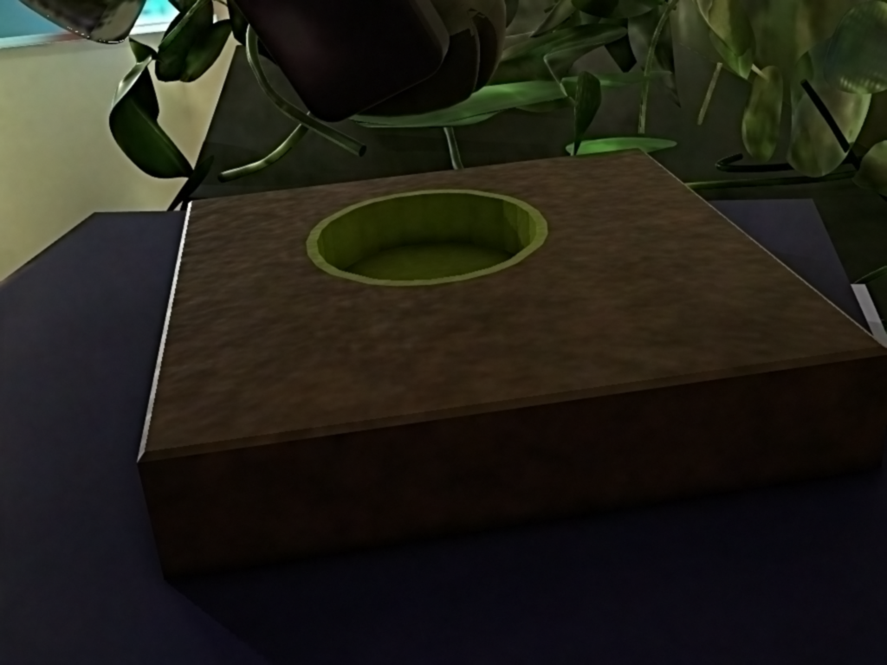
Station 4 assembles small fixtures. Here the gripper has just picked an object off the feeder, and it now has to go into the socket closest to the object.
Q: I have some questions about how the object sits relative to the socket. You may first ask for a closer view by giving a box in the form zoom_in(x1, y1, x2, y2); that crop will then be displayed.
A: zoom_in(190, 0, 670, 480)
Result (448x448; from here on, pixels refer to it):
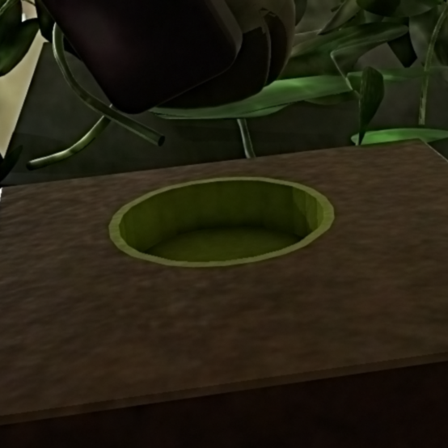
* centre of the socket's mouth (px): (220, 216)
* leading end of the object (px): (187, 67)
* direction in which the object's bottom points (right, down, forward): [-0.01, 0.78, 0.62]
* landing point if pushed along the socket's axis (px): (201, 212)

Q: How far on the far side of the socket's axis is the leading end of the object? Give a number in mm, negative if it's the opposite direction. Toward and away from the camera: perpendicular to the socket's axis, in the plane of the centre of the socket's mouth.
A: 3.5

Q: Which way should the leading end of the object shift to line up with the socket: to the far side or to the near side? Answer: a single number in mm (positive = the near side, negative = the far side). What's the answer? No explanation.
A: 3.5

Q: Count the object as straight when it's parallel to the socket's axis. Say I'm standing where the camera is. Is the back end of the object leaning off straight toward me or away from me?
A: Toward

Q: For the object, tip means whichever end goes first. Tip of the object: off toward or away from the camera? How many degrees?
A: Away, 13°

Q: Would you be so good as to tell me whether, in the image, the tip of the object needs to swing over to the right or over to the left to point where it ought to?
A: It needs to swing 4° over to the right.
